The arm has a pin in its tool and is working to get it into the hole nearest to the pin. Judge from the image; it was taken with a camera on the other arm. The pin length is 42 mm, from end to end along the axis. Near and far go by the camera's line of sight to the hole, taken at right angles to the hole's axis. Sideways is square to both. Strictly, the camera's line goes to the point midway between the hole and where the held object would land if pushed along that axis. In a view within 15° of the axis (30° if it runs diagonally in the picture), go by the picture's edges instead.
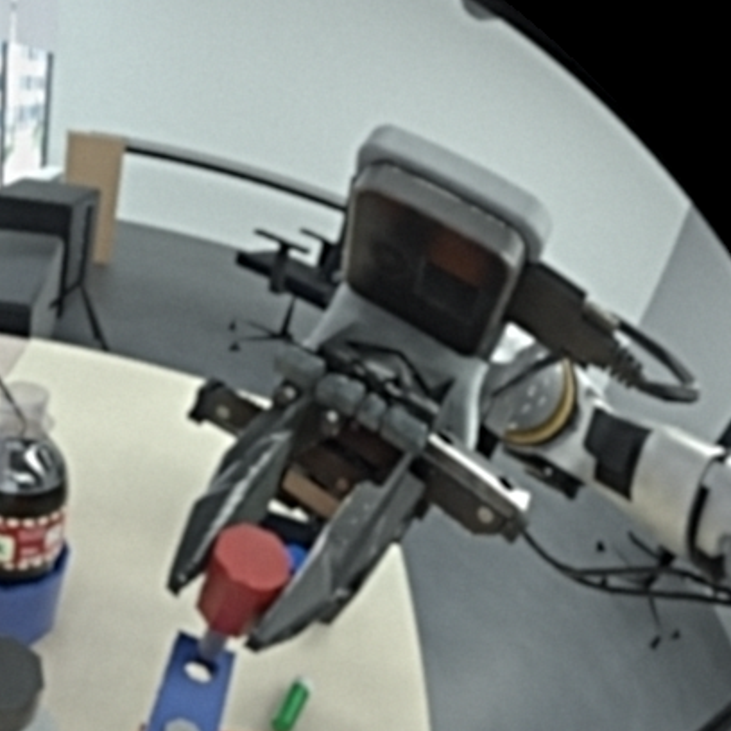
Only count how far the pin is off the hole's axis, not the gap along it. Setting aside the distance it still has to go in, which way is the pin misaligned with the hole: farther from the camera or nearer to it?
Farther
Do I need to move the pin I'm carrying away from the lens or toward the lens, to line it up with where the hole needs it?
I need to move it toward the lens.
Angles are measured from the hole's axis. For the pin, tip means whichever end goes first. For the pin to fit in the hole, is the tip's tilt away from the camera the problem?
Yes
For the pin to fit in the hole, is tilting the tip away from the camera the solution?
No
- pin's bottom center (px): (207, 654)
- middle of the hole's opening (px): (201, 665)
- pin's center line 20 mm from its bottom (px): (228, 612)
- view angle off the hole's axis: 43.1 deg
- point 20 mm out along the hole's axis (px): (226, 616)
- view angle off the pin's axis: 34.9 deg
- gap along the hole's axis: 0.27 cm
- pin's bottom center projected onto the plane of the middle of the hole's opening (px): (204, 660)
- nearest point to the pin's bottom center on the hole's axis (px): (204, 659)
